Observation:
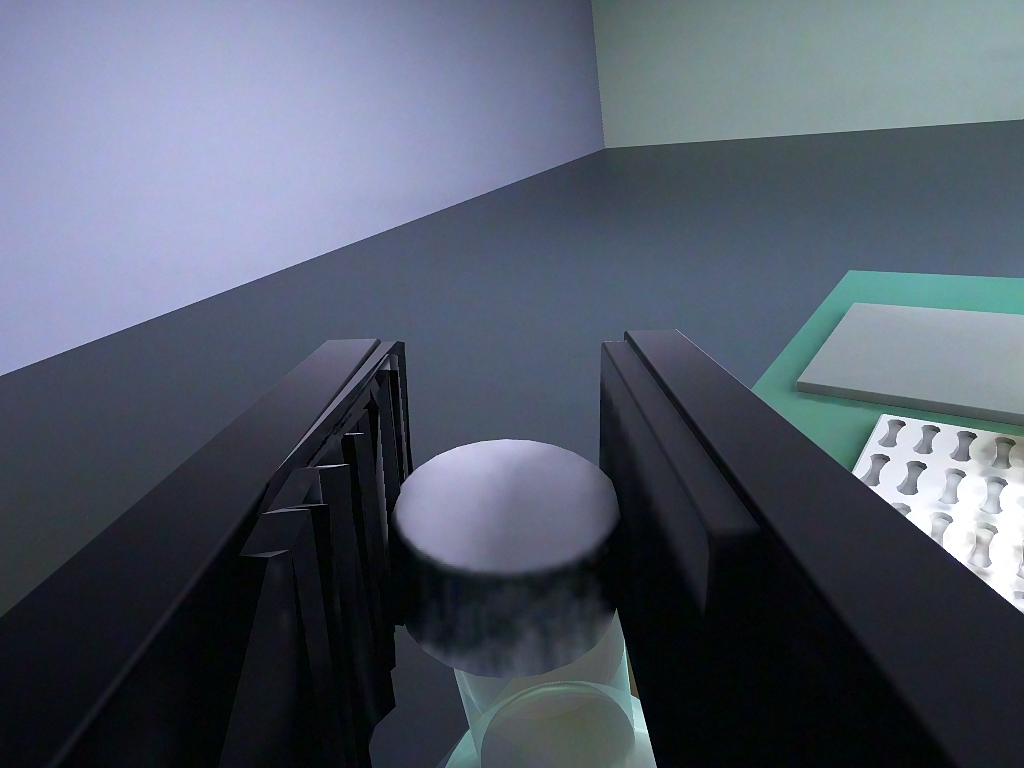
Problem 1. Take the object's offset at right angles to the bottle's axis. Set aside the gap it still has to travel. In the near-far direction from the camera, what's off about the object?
It's too near the camera.
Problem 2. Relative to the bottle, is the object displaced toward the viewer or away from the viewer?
Toward the viewer
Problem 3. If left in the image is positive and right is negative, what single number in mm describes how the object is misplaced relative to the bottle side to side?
+2.3 mm
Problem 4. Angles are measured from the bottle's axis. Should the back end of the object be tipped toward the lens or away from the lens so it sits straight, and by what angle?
Away from the lens, 2°
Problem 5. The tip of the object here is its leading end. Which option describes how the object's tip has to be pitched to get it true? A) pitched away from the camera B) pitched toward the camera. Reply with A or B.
B
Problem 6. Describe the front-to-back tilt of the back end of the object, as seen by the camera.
Leaning toward the camera
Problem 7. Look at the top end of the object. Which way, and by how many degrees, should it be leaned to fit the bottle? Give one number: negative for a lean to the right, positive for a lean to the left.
+8°
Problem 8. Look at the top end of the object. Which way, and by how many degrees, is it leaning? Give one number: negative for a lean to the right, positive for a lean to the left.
-8°
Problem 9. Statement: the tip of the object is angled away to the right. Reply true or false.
false
